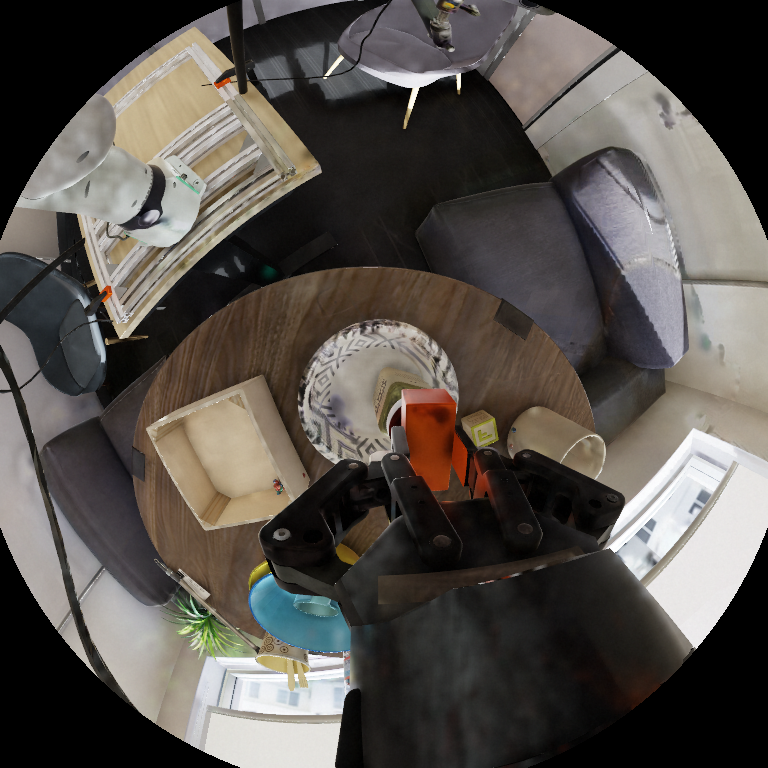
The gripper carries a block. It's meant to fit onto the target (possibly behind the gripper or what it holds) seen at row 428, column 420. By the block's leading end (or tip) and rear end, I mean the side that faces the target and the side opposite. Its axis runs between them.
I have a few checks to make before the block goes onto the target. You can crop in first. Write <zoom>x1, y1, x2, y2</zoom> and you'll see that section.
<zoom>360, 360, 500, 500</zoom>
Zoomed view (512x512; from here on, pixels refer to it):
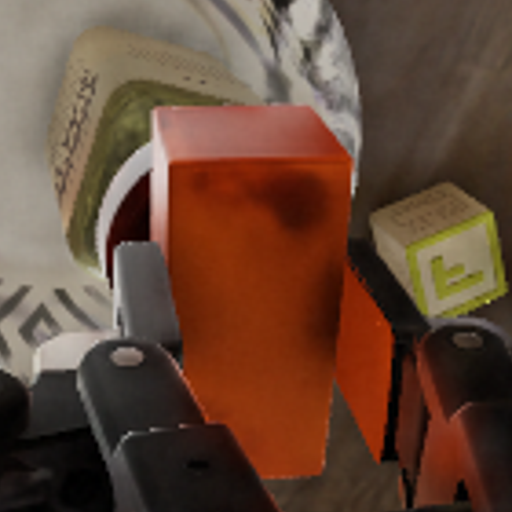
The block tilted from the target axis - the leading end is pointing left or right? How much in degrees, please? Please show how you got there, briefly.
Leading end at (227, 258)
20 mm back along its center line: (244, 308)
If it were straight, that would be at (255, 302)
The difference has a component of 9.9 px left
At about 5.81 px/mm, that's 9.9 / 5.81 = 1.7 mm
Its rear end leans asin(1.7 / 20) = 5° that way, so its leading end points right
Answer: 5° right
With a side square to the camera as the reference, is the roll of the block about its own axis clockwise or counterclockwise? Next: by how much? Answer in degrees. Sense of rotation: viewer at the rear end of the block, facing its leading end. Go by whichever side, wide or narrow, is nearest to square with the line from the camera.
19° clockwise
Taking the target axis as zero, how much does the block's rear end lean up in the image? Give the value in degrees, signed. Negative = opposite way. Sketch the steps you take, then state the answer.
Leading end at (227, 258)
20 mm back along its center line: (244, 308)
If it were straight, that would be at (255, 302)
The difference has a component of 5.7 px down in the image
At about 5.45 px/mm, that's 5.7 / 5.45 = 1.0 mm
Its rear end leans asin(1.0 / 20) = 3° that way, so its leading end points up in the image
Answer: -3
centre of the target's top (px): (220, 252)
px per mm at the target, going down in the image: 5.0
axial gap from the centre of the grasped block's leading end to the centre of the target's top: 3.0 mm
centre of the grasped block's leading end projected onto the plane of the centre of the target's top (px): (223, 252)
